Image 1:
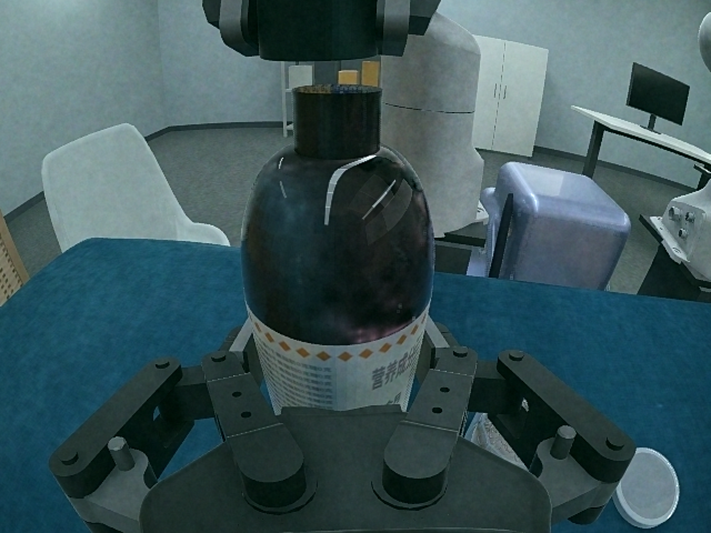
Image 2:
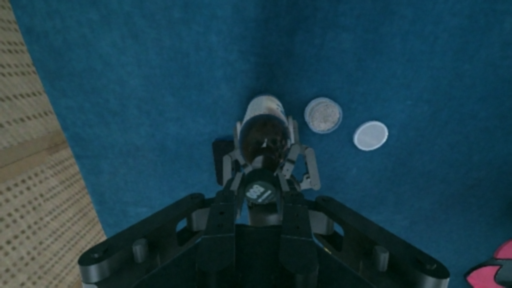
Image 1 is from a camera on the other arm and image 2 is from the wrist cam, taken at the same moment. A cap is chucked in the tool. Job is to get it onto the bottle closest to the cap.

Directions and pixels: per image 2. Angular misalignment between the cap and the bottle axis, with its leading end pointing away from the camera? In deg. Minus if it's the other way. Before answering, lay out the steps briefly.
Leading end at [260, 179]
10 mm back along its center line: [260, 188]
If it were straight, that would be at [260, 187]
The difference has a component of 1.2 px away from the camera
At about 0.92 px/mm, that's 1.2 / 0.92 = 1.3 mm
Its back end leans asin(1.3 / 10) = 7° that way, so its leading end points toward the camera
Answer: -7
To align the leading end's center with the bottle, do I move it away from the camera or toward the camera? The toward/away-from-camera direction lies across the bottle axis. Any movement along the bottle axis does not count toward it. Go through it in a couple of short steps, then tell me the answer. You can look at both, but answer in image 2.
Image 2: leading end at [260, 179], bottle at [264, 166]
Image 1: leading end at [318, 53], bottle at [337, 87]
Let g be the gap along the axis, d the offset away from image 2's camera, and s the offset to the right in image 2
s ≈ -3.4 mm
In image 2 it looks 12.0 mm out along the axis: 0.55 g + 0.84 d + 0.02 s = 12.0
In image 1 it looks 8.8 mm out along the axis: 1.0 g - 0.1 d - 0.01 s = 8.8
Solving: g = 9.6 mm, d = 8.1 mm
Answer: toward
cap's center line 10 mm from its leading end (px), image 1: [318, 13]
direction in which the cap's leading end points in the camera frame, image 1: [-0.02, 0.74, 0.67]
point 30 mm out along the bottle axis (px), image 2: [264, 188]
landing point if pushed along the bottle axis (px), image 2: [260, 173]
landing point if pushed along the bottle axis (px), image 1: [318, 90]
